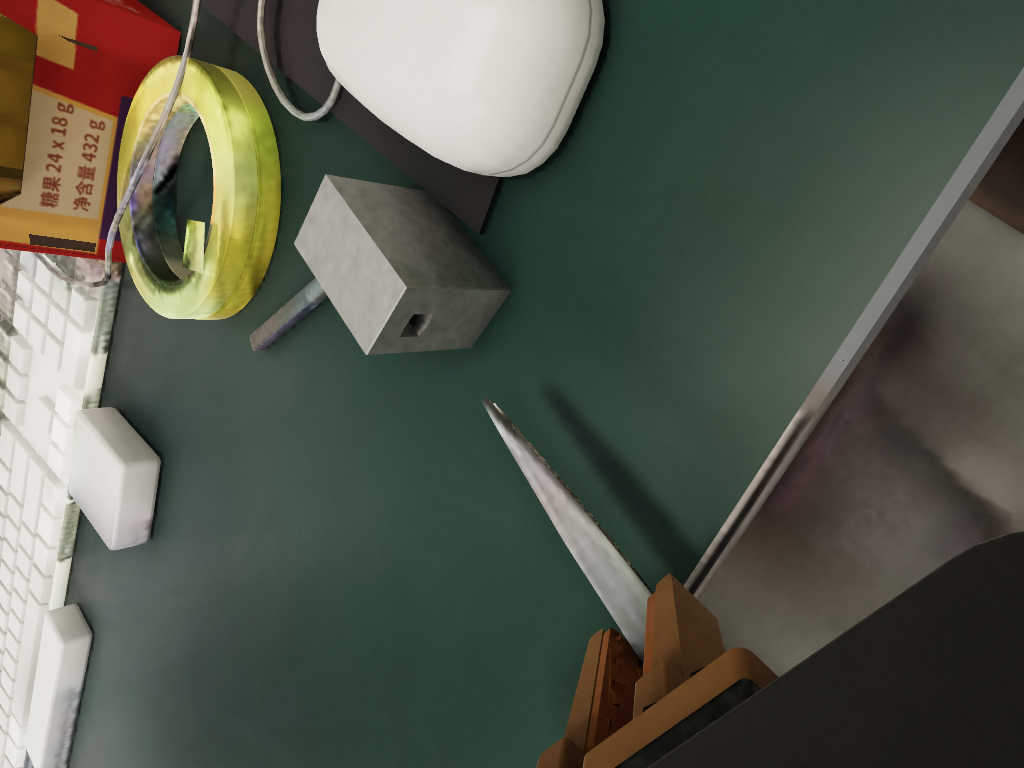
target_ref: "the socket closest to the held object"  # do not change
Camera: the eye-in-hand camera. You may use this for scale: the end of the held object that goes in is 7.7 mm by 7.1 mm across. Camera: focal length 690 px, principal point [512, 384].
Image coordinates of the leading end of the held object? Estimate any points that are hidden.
[488, 402]
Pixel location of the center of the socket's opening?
[417, 325]
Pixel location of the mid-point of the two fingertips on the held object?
[651, 629]
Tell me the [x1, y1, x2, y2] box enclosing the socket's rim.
[400, 314, 432, 337]
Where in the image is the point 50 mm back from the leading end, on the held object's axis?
[609, 570]
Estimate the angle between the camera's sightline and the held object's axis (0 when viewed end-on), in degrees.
66°
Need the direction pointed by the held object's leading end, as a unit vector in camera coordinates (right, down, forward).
[-0.55, -0.73, 0.41]
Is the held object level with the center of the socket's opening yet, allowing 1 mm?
No
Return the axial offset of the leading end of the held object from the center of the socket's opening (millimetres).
32 mm
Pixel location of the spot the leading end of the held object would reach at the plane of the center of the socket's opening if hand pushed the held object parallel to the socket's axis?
[425, 314]
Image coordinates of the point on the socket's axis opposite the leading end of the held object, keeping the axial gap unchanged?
[479, 413]
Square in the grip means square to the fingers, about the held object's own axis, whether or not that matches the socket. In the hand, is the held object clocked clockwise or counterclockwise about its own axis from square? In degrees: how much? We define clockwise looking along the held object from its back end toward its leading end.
Clockwise, 15°
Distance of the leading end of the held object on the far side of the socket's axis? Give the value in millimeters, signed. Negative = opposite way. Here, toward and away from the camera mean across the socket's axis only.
-2
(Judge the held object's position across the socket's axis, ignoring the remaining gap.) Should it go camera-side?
No.
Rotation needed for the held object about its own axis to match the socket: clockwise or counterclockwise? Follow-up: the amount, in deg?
Counterclockwise, 28°
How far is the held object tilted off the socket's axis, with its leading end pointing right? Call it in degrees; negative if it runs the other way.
0
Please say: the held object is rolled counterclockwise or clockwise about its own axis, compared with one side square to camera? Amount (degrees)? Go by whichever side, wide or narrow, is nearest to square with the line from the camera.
Counterclockwise, 9°
